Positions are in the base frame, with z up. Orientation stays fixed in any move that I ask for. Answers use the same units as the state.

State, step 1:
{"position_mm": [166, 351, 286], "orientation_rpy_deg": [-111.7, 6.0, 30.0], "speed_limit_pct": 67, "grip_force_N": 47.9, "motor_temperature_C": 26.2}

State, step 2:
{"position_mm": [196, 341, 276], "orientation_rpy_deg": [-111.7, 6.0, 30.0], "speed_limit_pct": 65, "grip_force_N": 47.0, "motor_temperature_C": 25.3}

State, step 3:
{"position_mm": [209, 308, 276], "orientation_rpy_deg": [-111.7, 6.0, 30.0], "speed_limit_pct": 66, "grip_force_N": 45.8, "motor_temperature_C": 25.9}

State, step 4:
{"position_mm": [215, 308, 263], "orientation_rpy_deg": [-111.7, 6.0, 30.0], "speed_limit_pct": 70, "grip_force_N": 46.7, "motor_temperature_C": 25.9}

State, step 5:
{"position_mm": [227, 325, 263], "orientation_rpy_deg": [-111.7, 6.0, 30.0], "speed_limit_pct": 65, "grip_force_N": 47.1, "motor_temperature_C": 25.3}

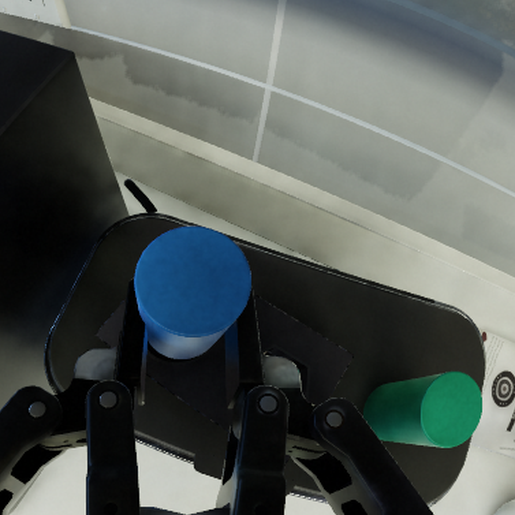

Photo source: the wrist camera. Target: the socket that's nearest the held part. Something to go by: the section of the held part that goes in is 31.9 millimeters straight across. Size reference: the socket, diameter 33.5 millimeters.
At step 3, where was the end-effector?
[209, 308, 276]

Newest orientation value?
[-111.7, 6.0, 30.0]

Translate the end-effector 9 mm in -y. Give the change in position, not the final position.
[0, -9, 0]
